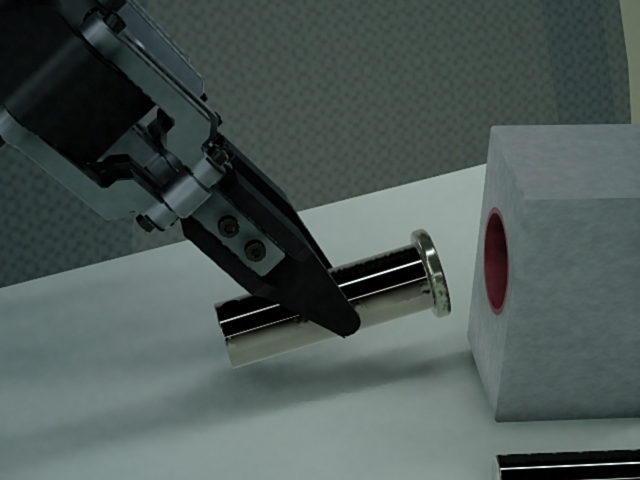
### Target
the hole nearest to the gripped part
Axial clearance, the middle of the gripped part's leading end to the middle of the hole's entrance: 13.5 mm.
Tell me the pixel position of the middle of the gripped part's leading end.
(437, 271)
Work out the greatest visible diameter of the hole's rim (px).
97
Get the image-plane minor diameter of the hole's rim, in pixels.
23
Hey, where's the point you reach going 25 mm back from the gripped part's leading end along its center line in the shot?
(355, 296)
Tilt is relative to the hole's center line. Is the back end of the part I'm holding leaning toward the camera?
No.
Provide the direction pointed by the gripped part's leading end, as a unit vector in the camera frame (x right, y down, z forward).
[0.96, -0.29, 0.06]
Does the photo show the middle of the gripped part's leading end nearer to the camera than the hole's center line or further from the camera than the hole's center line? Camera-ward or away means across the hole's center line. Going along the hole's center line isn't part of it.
Further
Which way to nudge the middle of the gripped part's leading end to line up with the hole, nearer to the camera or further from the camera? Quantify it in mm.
16.4 mm nearer
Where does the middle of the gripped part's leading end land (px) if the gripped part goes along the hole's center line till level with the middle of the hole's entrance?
(482, 270)
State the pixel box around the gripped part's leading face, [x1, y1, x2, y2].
[422, 228, 452, 315]
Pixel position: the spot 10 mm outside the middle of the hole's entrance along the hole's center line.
(460, 261)
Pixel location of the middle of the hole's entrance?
(495, 261)
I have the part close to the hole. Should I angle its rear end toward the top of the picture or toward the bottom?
Top
